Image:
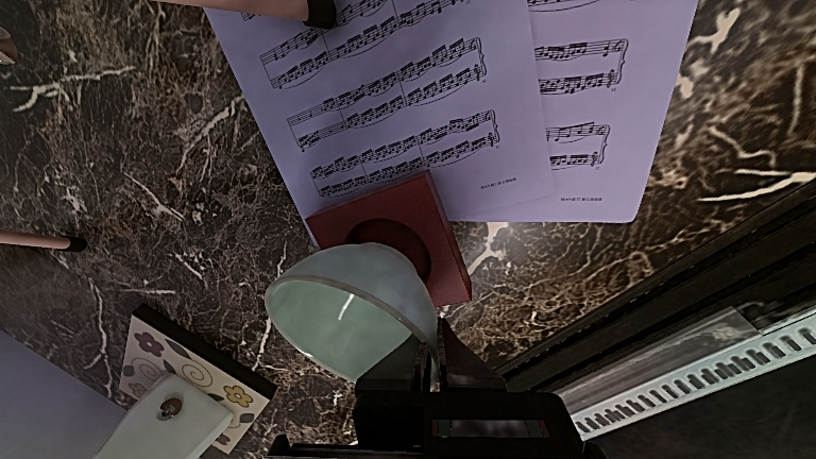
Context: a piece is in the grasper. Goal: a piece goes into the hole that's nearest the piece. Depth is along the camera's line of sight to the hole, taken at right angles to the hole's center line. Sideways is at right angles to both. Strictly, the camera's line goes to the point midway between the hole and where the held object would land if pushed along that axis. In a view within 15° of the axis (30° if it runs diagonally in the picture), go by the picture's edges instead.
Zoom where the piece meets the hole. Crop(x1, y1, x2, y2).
crop(330, 180, 550, 400)
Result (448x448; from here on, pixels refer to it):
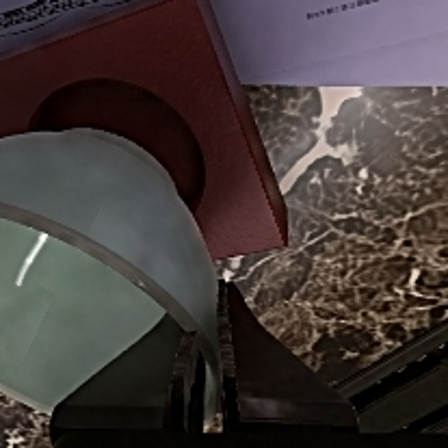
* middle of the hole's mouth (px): (112, 167)
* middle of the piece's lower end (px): (108, 183)
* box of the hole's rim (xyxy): [24, 78, 205, 246]
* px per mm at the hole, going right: 2.5
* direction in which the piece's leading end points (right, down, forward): [0.30, -0.62, 0.72]
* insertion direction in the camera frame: [0.20, -0.39, 0.90]
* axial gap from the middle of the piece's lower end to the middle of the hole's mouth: 9.4 mm
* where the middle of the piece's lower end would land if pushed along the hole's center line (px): (114, 171)
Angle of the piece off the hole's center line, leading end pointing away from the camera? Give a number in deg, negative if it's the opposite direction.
-17.9
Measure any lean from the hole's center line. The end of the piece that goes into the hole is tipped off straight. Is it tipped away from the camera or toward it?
toward
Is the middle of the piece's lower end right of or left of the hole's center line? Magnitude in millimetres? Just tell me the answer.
right, 1.6 mm
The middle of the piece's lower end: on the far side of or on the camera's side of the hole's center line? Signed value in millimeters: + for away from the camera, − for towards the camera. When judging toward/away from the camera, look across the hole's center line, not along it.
0.9
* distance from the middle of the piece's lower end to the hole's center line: 1.9 mm
